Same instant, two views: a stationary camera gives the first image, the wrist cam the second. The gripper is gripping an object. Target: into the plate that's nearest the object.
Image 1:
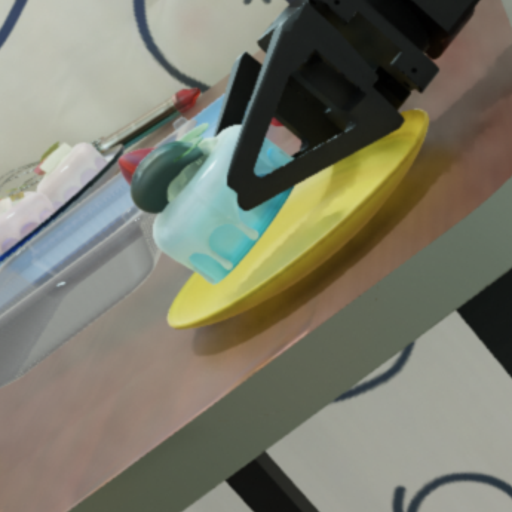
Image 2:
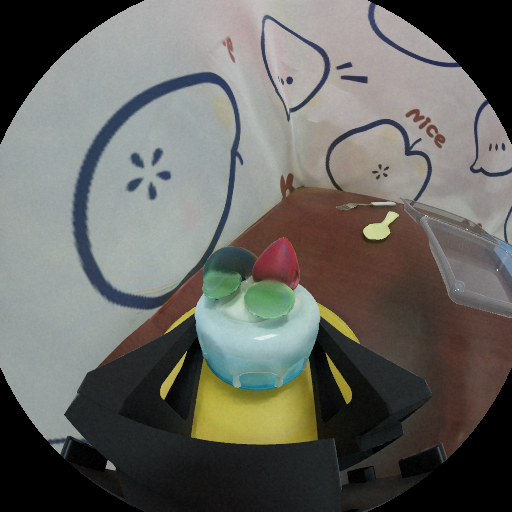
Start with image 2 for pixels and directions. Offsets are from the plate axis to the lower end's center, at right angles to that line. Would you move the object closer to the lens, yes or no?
Yes
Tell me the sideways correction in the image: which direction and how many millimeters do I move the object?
Left, 5 mm
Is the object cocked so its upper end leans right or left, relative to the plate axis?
right
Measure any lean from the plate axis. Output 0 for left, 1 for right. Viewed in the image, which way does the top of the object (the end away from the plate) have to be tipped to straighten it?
0
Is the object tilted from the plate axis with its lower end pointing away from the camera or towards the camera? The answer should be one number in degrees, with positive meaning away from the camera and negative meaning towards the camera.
-12
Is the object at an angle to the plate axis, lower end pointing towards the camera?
yes
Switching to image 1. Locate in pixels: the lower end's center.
(256, 224)
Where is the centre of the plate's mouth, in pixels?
(297, 213)
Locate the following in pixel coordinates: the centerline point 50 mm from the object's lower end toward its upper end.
(166, 159)
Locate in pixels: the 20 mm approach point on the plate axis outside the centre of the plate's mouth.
(269, 180)
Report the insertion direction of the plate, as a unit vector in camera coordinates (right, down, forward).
[0.60, 0.76, 0.24]
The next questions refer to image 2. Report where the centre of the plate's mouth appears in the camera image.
(253, 374)
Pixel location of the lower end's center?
(256, 344)
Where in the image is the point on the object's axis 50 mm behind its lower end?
(258, 274)
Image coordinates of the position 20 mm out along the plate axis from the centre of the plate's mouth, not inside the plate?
(250, 361)
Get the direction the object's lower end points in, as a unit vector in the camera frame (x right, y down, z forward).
[-0.01, 0.92, 0.38]
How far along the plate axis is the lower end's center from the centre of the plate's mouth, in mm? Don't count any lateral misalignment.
8 mm
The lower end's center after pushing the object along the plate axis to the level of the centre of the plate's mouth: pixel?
(257, 350)
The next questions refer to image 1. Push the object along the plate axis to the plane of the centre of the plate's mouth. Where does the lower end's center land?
(268, 238)
